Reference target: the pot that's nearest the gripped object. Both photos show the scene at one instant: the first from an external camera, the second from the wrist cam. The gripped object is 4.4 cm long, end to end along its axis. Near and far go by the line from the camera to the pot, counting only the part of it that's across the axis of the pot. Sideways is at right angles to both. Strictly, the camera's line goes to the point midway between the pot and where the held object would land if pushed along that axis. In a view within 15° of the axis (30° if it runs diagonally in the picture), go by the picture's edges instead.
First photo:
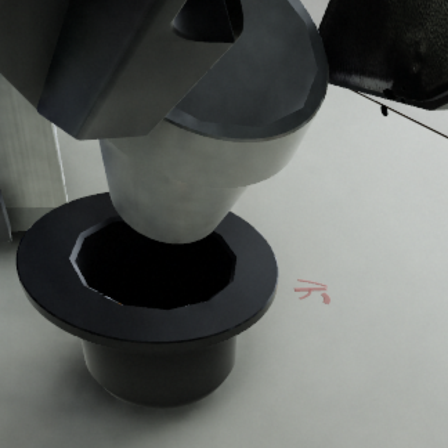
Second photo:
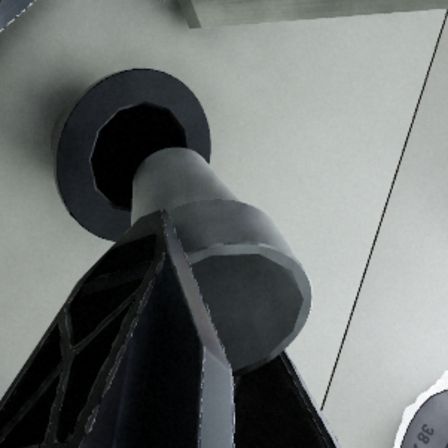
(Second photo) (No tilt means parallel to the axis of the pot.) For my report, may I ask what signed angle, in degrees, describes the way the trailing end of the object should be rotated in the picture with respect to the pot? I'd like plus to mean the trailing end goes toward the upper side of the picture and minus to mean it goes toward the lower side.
+24°
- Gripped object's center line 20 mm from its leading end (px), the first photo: (183, 135)
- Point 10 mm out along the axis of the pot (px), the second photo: (160, 165)
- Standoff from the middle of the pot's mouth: 16.3 mm
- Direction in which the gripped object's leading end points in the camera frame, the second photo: [-0.16, -0.47, 0.87]
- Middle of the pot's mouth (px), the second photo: (142, 158)
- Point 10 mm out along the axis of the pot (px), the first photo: (155, 218)
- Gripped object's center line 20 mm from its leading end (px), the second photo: (189, 231)
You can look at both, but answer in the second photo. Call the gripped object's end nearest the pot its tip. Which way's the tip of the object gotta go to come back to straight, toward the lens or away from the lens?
Toward
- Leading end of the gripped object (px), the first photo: (168, 196)
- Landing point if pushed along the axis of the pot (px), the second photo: (140, 168)
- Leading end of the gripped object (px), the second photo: (172, 181)
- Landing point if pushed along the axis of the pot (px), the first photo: (171, 262)
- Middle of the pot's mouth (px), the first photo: (158, 257)
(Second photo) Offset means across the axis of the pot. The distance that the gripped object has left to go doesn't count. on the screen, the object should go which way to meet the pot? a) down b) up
b
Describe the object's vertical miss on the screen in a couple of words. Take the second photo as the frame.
Too far down
